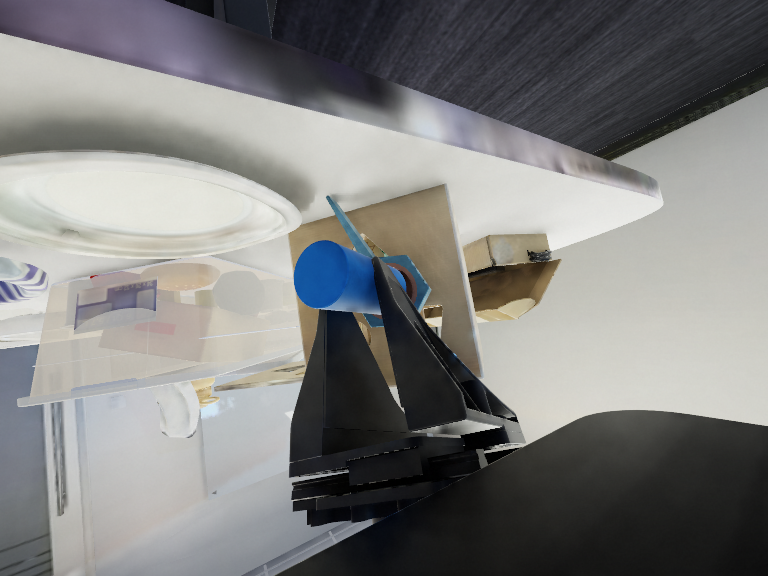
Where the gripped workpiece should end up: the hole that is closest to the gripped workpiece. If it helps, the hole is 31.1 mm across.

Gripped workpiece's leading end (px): (384, 290)
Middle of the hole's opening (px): (388, 291)
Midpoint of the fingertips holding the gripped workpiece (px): (356, 273)
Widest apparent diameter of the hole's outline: 49 px
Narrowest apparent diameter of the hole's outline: 47 px
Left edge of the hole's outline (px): (365, 291)
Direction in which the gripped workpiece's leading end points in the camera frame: [0.45, 0.12, 0.88]
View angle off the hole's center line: 13°
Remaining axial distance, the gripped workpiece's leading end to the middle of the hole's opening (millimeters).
Unclear from nearly end-on: roughly 9 to 29 mm. A side view would help.
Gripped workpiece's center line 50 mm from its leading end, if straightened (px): (356, 284)
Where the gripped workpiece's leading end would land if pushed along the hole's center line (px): (388, 291)
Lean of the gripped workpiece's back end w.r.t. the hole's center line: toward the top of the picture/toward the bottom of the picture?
Up
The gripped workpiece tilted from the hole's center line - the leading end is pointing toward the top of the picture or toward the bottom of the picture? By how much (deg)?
Down, 4°
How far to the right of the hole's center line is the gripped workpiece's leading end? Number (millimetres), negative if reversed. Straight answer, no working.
0.0
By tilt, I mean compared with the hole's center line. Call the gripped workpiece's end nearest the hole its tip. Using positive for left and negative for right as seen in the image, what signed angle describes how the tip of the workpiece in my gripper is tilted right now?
-13°
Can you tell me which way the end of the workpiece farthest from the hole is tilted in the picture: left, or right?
Left
